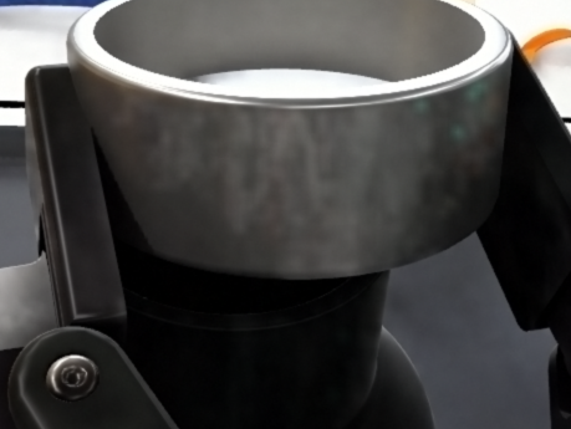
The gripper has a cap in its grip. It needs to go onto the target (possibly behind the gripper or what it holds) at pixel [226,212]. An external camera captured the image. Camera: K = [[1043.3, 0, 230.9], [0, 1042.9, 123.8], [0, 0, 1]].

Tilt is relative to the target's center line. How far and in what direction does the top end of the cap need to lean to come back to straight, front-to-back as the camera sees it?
10° toward the camera
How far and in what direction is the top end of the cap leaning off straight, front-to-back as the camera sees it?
10° away from the camera
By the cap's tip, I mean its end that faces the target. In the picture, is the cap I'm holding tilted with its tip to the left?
No
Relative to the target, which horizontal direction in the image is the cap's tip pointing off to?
Right
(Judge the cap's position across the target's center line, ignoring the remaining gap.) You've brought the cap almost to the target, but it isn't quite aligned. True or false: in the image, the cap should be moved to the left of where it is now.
True
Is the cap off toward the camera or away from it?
toward
